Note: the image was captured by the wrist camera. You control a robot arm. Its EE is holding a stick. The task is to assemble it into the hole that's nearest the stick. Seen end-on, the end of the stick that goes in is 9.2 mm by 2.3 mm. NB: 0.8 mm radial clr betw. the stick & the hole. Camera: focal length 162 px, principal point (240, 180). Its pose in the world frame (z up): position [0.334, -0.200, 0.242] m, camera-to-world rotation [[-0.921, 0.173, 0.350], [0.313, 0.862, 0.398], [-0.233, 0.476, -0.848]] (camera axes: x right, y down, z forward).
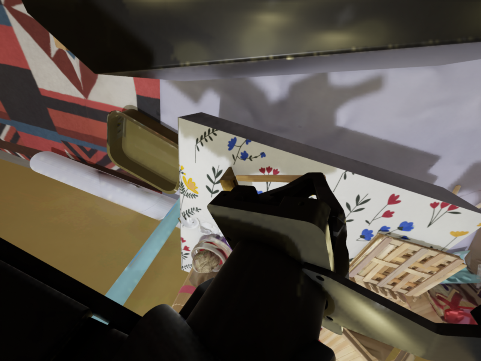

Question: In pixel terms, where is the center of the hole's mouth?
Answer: (234, 183)

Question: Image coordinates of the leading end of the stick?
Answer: (236, 177)

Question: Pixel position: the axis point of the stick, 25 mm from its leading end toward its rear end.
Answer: (251, 178)

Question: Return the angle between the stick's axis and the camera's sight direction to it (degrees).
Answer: 49.1

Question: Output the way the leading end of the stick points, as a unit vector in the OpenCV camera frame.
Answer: [-0.77, -0.02, 0.64]

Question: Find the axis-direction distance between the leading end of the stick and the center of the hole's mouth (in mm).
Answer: 5

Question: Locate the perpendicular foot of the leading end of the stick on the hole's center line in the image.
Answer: (237, 183)

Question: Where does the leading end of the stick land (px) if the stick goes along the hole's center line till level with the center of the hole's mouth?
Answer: (234, 177)

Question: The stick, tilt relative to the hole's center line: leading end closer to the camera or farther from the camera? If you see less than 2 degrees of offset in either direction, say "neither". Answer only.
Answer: neither

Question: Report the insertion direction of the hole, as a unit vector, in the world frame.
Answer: [0.93, 0.00, -0.38]

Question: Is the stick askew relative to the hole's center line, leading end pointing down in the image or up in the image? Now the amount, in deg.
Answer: 0.1 degrees down

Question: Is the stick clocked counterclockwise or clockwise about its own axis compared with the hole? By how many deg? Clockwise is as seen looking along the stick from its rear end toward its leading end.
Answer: Can't tell exactly from this view: somewhere between 19.0 degrees clockwise and 35.0 degrees counterclockwise. I'd look again from closer, or from another side.

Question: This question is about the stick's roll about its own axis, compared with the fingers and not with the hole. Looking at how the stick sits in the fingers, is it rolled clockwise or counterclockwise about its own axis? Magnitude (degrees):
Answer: Hard to tell from this view: somewhere between 8.0 degrees clockwise and 46.0 degrees counterclockwise. A closer look or another angle would help.

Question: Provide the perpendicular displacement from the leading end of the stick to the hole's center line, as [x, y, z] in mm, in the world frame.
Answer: [0.9, 7.7, 2.2]
